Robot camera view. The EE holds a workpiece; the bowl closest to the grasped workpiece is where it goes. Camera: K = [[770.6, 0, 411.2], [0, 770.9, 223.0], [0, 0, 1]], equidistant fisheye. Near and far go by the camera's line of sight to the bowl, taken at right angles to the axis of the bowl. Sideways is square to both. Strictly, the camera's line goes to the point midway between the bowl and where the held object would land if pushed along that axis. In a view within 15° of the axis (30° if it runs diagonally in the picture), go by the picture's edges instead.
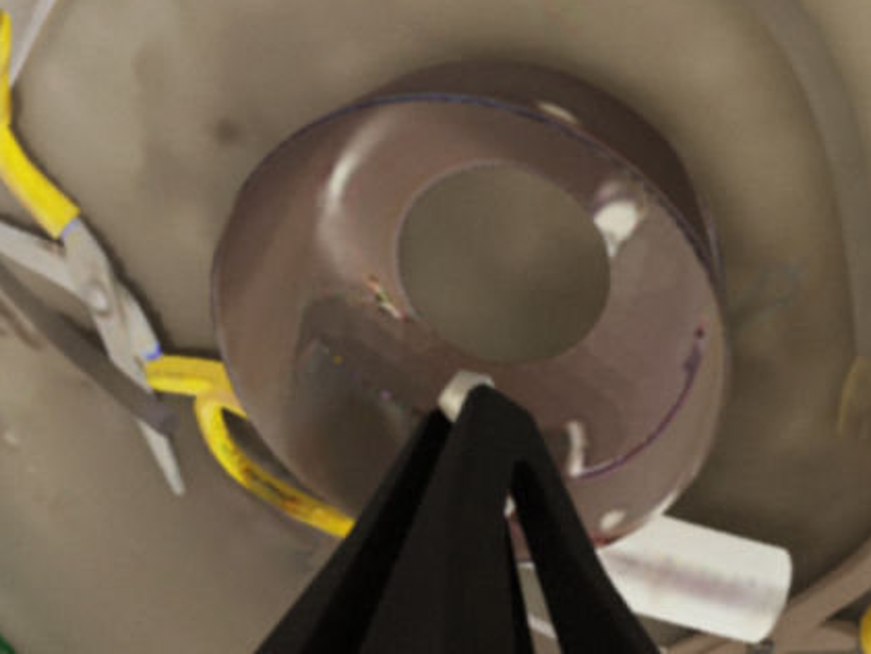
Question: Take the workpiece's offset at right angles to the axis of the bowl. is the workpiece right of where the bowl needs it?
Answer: yes
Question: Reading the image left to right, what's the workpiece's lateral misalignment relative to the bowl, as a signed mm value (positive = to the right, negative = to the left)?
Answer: +6 mm
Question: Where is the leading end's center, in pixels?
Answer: (473,393)
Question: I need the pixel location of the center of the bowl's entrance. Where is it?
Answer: (447,370)
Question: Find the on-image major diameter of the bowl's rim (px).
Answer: 530
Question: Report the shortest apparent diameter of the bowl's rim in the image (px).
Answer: 437
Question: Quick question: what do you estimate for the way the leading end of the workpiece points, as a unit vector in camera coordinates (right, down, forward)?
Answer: [0.34, -0.36, 0.87]
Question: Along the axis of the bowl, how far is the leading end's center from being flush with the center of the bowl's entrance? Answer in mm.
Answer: 3 mm
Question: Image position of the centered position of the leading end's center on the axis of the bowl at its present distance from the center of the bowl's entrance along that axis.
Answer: (443,377)
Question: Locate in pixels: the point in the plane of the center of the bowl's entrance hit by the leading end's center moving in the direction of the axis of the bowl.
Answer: (477,385)
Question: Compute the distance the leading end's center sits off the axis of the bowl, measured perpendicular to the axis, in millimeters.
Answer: 6
